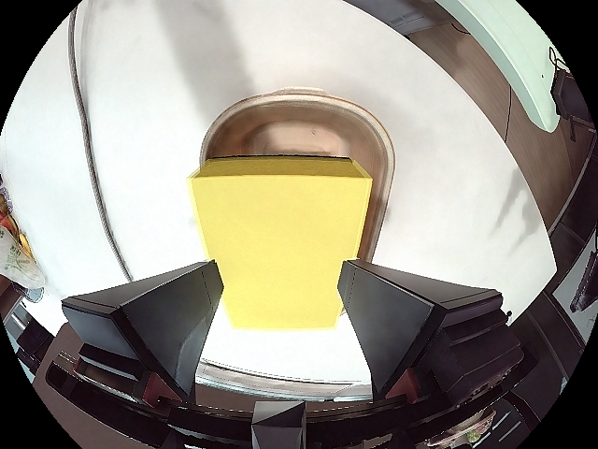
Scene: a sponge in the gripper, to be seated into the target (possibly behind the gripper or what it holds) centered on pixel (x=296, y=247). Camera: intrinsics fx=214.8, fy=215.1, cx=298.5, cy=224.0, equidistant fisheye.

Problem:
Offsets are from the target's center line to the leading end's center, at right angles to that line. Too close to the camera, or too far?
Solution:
Too close.
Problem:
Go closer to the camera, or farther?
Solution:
Farther.
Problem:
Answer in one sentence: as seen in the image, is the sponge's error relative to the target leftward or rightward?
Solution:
Its error is leftward.
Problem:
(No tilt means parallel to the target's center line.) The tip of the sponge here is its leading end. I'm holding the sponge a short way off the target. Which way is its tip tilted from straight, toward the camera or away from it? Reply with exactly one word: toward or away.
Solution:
toward
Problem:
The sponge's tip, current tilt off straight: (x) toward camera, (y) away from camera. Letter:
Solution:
x
